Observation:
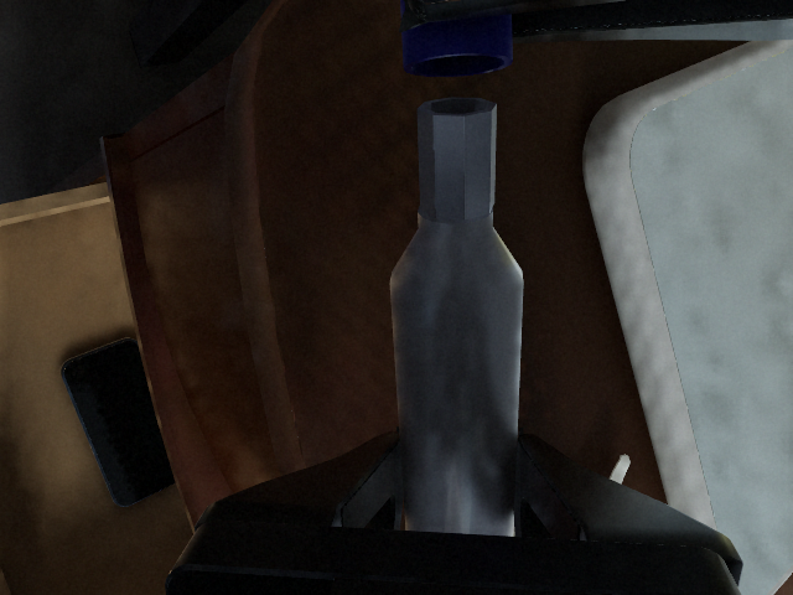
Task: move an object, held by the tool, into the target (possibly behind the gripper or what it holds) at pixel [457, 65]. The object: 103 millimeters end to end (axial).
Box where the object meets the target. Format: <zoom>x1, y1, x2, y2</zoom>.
<zoom>250, 0, 690, 440</zoom>
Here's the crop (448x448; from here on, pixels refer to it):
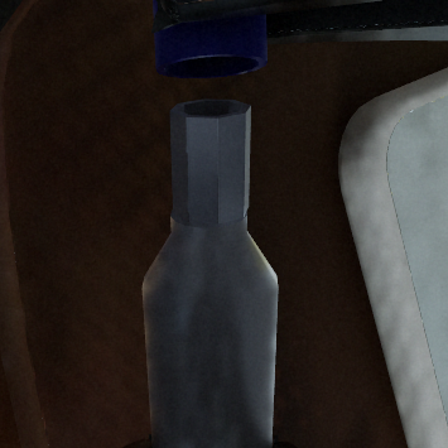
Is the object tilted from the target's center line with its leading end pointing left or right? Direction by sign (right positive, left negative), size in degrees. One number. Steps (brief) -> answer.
Leading end at [210, 107]
50 mm back along its center line: [212, 356]
If it were straight, that would be at [219, 397]
The difference has a component of 5.8 px left
At about 5.29 px/mm, that's 5.8 / 5.29 = 1.1 mm
Its back end leans asin(1.1 / 50) = 1° that way, so its leading end points right
Final answer: 1
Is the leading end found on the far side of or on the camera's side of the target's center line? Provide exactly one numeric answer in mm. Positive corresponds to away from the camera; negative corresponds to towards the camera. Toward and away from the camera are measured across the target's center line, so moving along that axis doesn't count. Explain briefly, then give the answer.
Leading end at [210, 107], target at [211, 66]
Gap along the axis ≈ 5.8 mm
Pushed straight in, it lands at [209, 72]
Its miss has a component of 5.5 px away from the camera
Scale that way ≈ 1.21 px/mm
Offset = 5.5 / 1.21 = 4.5 mm
Final answer: 4.5
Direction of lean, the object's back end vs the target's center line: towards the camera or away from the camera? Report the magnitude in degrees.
away, 22°
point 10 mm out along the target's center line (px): [213, 130]
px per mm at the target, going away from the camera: 1.3
